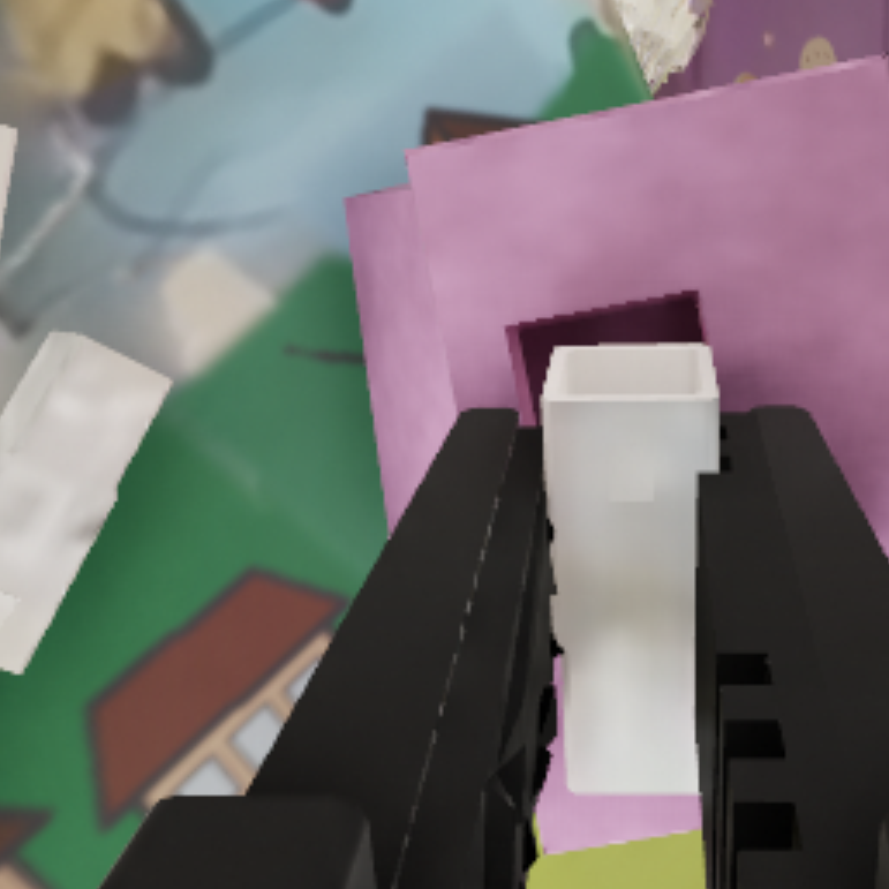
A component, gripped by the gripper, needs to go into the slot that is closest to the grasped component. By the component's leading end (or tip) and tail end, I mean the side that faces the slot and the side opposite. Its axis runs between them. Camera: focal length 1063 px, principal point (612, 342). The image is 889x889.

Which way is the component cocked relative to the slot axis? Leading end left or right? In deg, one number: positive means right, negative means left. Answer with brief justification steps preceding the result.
Leading end at (635, 532)
10 mm back along its center line: (634, 616)
If it were straight, that would be at (632, 573)
The difference has a component of 1.9 px right
At about 17.62 px/mm, that's 1.9 / 17.62 = 0.1 mm
Its tail end leans asin(0.1 / 10) = 1° that way, so its leading end points left
=> -1

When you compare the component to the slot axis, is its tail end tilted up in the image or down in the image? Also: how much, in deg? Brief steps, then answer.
Leading end at (635, 532)
10 mm back along its center line: (634, 616)
If it were straight, that would be at (632, 573)
The difference has a component of 44.1 px down in the image
At about 17.36 px/mm, that's 44.1 / 17.36 = 2.5 mm
Its tail end leans asin(2.5 / 10) = 14° that way, so its leading end points up in the image
=> 14° down

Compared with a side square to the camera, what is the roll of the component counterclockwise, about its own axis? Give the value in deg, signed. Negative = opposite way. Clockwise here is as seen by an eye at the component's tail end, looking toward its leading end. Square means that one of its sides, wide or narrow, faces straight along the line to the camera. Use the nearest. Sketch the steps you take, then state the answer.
Across its leading end, its midline runs from (562, 533) to (708, 531)
Square to the camera, that would run from (562, 531) to (708, 533)
So it's rolled about 2° counterclockwise
=> 2

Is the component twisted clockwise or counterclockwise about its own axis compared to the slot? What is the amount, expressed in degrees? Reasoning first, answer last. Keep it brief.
Across its leading end, its midline runs from (562, 533) to (708, 531)
Matched to the slot, that would run from (564, 544) to (707, 520)
So it's rolled about 10° clockwise
=> 10° clockwise

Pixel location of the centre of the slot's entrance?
(641, 520)

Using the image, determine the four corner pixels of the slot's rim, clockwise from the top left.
(504, 326), (697, 289), (777, 712), (586, 745)

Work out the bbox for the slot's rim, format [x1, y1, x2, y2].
[504, 289, 777, 745]

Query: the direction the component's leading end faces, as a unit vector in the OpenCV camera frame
[0.03, -0.31, 0.95]

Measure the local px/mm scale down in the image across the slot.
14.3

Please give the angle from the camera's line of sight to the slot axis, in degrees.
13

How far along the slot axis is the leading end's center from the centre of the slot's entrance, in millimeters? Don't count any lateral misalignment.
Hard to tell when looking along the axis: about 1 to 12 mm. A side view would settle it.

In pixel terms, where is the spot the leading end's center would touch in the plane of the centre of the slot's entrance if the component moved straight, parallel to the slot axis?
(636, 520)

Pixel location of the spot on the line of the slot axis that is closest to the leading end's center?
(640, 532)
